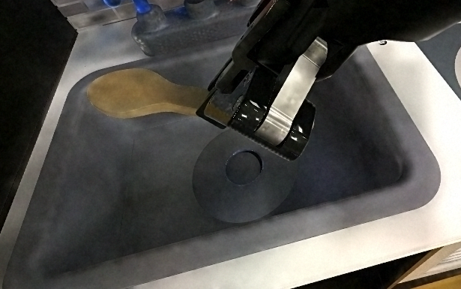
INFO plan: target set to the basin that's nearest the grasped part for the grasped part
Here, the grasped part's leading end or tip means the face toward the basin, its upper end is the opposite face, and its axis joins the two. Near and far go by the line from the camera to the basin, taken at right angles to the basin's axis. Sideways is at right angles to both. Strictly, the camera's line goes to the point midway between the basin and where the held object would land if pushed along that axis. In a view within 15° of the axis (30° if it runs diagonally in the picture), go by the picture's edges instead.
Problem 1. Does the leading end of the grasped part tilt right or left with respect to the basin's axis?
Left
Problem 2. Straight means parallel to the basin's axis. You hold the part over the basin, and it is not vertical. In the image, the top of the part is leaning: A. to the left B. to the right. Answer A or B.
B
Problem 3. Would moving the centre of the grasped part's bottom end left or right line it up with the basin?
Right
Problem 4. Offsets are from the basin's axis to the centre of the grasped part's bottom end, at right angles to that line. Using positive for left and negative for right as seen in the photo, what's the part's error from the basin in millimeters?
+9 mm
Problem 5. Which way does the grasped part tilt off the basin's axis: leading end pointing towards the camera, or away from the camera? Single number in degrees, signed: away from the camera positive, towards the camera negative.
4.1
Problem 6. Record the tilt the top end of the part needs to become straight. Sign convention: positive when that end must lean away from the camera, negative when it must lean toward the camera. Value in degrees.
4.1°
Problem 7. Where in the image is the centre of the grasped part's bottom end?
[196, 109]
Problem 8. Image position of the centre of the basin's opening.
[217, 120]
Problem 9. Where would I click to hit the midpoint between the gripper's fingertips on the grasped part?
[216, 105]
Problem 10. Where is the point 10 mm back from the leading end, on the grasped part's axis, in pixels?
[192, 100]
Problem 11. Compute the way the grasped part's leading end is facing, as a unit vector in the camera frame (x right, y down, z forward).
[0.00, 0.61, 0.79]
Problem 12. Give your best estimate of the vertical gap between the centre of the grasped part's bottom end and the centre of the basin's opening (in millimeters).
15 mm
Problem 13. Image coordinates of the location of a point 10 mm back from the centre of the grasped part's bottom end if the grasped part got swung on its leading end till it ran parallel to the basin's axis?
[190, 100]
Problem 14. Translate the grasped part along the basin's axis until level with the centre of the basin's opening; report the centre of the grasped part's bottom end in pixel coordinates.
[204, 121]
